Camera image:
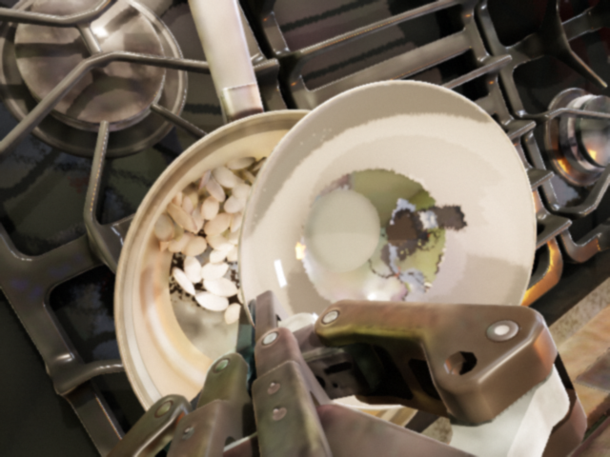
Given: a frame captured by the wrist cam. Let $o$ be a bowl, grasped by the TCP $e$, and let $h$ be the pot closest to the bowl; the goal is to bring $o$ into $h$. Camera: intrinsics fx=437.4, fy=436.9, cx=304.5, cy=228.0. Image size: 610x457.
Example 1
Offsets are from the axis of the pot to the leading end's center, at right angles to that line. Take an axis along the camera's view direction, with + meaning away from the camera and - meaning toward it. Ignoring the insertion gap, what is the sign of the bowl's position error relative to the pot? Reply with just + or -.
+
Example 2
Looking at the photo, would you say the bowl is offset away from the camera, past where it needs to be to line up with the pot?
Yes
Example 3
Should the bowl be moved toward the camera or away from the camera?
toward the camera
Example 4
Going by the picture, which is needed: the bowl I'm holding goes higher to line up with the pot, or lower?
lower
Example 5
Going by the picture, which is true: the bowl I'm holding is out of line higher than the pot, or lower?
higher
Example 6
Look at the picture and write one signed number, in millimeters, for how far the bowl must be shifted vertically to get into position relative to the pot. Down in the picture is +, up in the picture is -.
+31.5 mm
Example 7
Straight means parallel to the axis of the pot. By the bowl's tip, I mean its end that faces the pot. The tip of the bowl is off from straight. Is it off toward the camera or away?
away
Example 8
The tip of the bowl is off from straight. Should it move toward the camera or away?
toward
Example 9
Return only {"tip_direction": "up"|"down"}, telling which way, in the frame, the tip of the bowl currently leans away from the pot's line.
{"tip_direction": "up"}
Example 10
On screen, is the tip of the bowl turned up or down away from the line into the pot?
up
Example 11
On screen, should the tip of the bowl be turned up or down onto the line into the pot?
down
